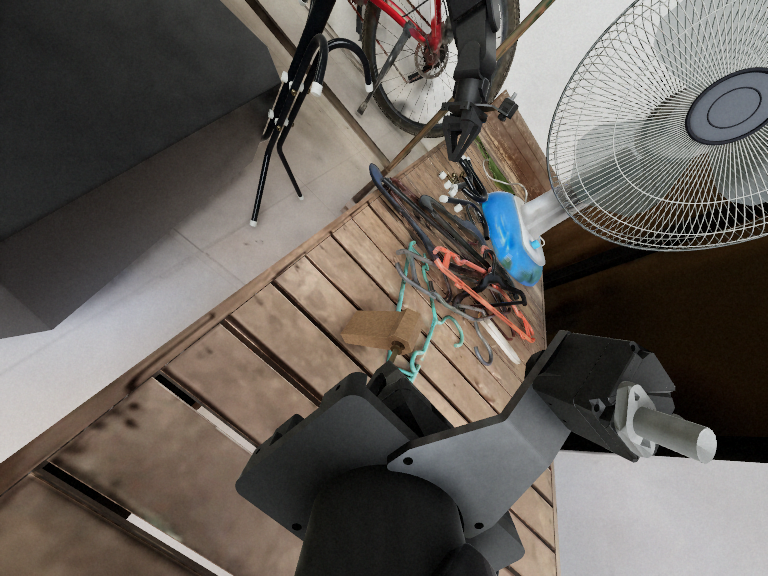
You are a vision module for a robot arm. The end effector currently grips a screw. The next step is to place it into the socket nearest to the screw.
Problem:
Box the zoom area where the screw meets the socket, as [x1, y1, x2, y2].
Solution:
[340, 320, 440, 420]
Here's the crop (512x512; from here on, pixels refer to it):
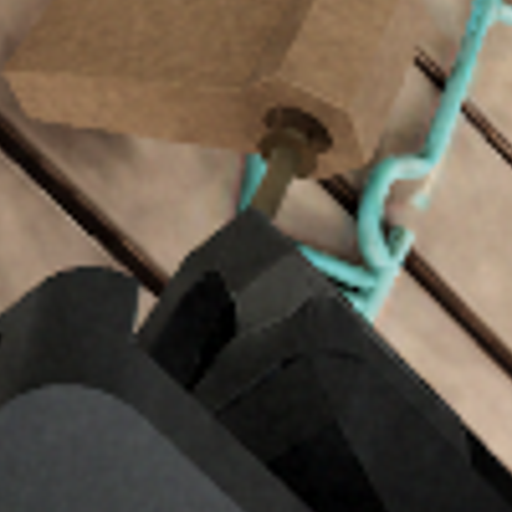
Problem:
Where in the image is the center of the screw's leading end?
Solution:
[293, 143]
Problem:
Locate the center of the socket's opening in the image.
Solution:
[297, 130]
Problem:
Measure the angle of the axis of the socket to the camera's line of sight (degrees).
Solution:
56
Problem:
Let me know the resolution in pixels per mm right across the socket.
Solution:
6.0
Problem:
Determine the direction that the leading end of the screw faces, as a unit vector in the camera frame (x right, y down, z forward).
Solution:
[0.38, -0.54, 0.75]
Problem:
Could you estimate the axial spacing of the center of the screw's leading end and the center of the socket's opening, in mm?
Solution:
4.6
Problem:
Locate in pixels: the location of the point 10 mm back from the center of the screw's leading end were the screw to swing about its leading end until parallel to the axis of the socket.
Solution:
[270, 191]
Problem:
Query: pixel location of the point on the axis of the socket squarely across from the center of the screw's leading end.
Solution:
[287, 151]
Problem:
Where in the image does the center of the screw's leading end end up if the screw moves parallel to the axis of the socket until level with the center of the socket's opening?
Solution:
[303, 122]
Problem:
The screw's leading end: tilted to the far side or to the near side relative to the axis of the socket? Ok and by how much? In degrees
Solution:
5° to the far side
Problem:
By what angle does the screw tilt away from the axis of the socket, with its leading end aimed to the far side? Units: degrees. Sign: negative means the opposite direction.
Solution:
5
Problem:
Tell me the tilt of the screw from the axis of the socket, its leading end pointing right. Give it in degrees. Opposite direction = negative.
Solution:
0
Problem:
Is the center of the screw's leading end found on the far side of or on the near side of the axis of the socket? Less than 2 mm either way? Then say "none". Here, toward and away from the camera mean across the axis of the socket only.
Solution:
Near side
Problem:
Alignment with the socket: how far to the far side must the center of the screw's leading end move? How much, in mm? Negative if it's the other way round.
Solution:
3.1
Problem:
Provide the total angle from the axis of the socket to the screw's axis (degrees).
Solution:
5
